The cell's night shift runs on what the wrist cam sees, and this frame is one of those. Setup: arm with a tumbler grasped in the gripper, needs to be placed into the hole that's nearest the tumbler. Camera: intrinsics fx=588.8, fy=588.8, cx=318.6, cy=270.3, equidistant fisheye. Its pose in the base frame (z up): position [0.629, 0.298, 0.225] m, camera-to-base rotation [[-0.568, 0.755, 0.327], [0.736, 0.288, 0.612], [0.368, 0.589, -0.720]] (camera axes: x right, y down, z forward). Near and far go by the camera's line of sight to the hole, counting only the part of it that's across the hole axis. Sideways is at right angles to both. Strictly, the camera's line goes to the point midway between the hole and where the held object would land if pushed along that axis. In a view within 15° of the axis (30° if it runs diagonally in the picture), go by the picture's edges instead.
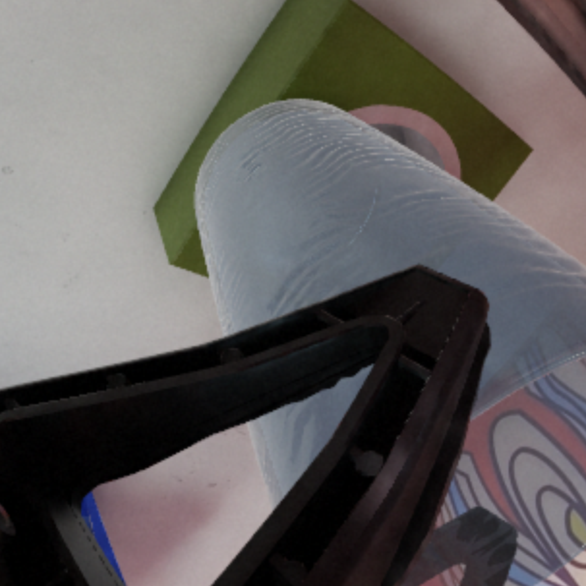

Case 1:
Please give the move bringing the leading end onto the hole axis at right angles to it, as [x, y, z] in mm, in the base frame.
[-4.8, 36.5, 0.0]

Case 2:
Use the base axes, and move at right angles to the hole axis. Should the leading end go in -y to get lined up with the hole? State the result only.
No

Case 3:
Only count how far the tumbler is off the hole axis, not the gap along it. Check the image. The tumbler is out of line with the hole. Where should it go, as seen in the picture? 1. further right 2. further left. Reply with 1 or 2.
1

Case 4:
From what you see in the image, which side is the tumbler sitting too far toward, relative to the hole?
The left

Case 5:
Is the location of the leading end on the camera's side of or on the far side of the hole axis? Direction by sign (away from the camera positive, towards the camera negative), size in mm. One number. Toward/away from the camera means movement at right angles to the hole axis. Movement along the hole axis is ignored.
-32.4

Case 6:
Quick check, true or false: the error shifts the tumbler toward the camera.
True

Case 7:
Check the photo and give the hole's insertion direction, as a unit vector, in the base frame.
[0.00, 0.00, -1.00]

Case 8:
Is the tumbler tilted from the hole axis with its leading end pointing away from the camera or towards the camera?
Away

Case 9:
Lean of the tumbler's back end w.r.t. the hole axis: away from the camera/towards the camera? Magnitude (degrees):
6.7 degrees towards
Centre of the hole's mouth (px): (365, 210)
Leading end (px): (290, 191)
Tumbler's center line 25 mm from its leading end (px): (313, 223)
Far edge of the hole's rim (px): (401, 263)
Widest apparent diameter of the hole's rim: 189 px
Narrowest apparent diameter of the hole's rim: 141 px
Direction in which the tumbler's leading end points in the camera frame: [-0.33, -0.51, 0.80]
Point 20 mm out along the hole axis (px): (388, 238)
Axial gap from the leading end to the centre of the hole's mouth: 4.8 mm
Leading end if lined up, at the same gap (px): (370, 217)
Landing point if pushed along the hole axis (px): (286, 185)
